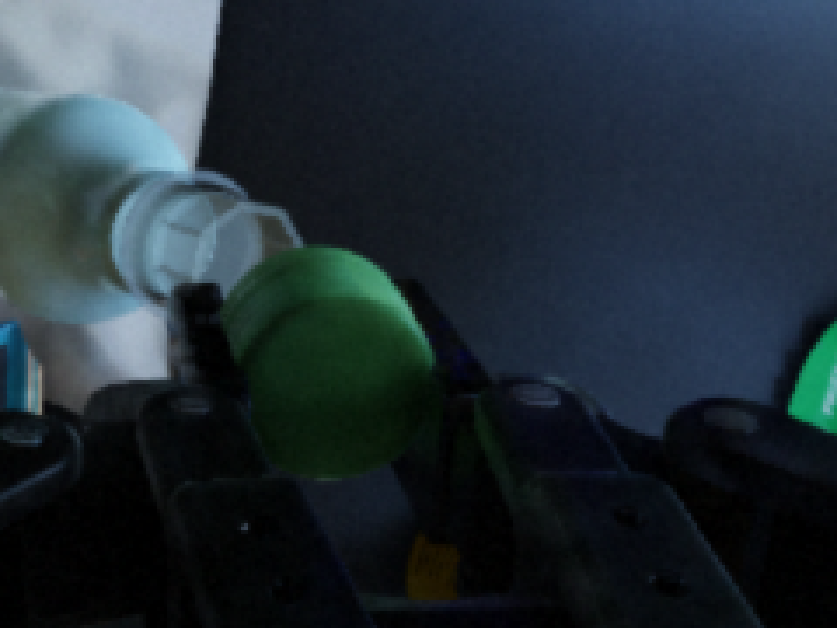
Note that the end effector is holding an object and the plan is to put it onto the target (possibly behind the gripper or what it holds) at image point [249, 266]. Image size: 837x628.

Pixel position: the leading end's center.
(310, 336)
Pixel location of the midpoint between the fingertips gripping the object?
(291, 343)
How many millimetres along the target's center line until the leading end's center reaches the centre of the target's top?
25.3 mm
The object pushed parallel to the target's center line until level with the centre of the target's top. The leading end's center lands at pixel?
(220, 300)
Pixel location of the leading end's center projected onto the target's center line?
(343, 297)
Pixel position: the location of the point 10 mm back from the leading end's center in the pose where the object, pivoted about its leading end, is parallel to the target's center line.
(353, 353)
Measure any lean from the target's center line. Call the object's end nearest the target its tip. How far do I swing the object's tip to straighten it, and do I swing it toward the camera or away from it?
17.1°, toward the camera
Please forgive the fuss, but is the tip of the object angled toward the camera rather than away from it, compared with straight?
No
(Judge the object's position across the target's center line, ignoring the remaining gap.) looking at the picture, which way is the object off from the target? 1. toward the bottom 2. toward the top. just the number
1
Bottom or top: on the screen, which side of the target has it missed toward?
bottom
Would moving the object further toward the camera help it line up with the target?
No
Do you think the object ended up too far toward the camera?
Yes
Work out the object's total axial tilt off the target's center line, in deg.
23.7
